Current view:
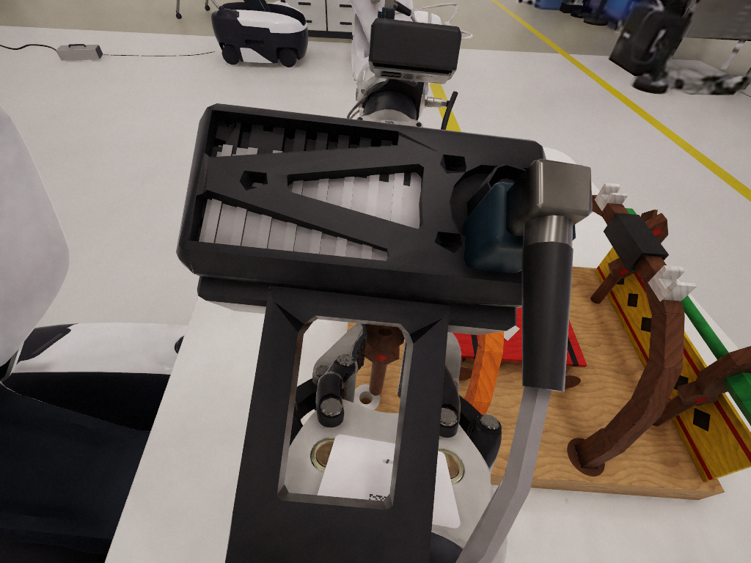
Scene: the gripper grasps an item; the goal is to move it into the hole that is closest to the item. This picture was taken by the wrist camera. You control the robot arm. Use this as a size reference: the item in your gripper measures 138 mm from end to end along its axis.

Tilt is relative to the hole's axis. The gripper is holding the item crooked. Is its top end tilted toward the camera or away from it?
toward

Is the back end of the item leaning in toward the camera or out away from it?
toward

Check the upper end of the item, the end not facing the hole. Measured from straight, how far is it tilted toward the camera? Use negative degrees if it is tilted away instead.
5°

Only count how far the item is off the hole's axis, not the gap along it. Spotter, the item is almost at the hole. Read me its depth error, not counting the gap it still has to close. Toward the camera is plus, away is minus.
-4.6 mm

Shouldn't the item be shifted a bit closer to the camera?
Yes

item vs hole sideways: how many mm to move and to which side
7.1 mm, left

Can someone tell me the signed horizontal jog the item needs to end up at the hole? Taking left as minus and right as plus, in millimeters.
-7.1 mm

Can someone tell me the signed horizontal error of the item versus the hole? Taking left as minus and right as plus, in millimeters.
+7.1 mm
